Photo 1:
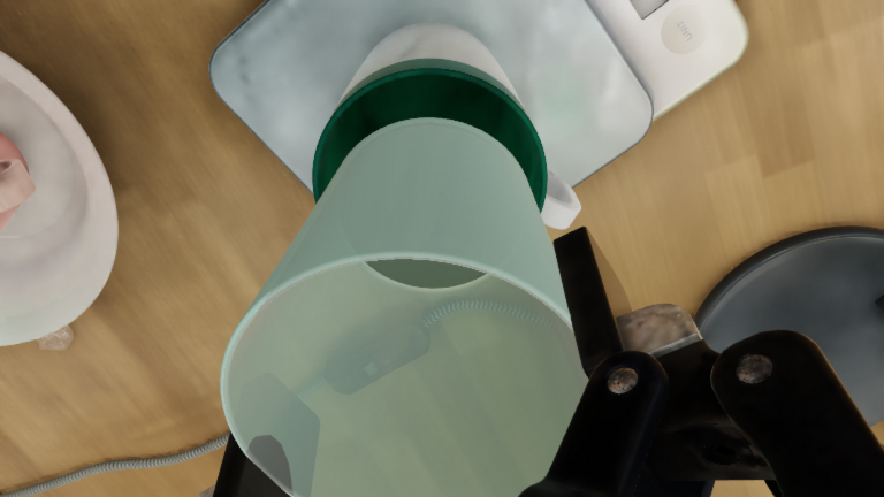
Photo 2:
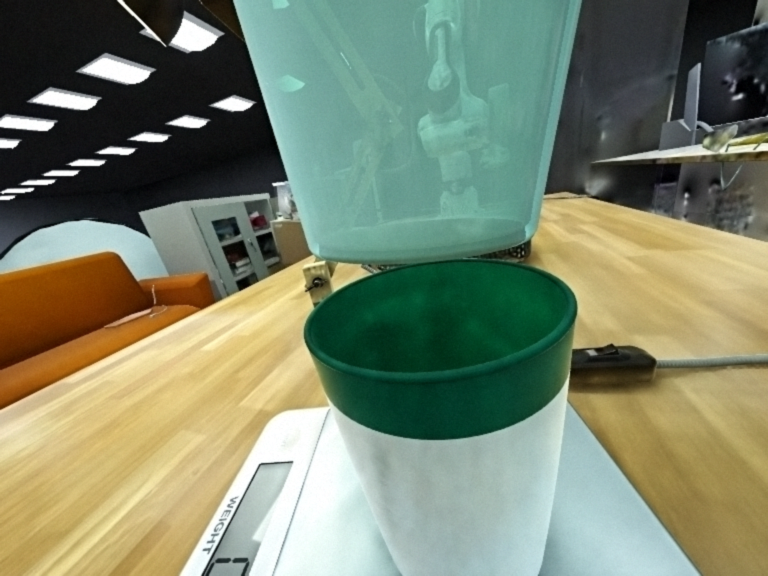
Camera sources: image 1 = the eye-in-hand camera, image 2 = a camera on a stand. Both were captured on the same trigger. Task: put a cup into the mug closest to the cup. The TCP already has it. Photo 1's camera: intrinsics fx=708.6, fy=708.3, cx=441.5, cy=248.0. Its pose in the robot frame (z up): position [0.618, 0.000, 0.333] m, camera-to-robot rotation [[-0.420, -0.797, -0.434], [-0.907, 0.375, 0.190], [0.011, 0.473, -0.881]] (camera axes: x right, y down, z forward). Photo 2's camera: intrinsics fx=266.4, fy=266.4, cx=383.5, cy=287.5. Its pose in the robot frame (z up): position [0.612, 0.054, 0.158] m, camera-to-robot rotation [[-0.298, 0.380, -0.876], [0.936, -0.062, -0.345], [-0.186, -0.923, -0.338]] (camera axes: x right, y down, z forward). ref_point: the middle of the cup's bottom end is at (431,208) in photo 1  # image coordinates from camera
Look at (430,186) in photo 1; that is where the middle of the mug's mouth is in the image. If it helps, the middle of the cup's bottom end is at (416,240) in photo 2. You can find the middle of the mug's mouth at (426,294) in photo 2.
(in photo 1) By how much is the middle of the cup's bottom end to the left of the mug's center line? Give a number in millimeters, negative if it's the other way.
0
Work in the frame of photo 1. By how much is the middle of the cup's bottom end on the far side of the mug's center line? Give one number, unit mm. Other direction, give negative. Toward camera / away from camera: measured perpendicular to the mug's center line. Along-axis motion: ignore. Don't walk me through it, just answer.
0
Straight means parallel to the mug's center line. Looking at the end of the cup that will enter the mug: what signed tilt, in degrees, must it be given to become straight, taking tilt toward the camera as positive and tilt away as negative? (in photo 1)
-4.6°
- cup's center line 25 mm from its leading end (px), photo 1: (427,255)
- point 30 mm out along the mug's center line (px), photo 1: (429,229)
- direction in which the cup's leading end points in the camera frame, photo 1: [0.03, -0.54, 0.84]
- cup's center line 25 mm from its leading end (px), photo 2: (410,141)
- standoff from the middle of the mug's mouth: 17 mm
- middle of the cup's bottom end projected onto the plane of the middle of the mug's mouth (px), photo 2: (424,294)
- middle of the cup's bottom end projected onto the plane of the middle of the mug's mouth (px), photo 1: (431,186)
